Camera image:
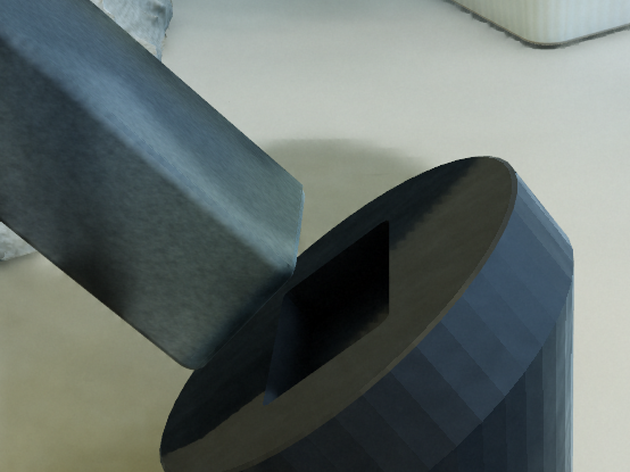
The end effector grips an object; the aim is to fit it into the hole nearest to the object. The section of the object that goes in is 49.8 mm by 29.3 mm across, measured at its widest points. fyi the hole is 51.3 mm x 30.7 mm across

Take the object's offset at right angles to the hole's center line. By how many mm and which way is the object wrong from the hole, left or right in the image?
7.6 mm left
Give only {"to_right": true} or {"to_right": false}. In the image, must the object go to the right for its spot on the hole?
{"to_right": true}
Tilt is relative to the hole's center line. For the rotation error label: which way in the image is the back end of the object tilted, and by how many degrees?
Left, 8°
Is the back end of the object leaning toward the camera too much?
No
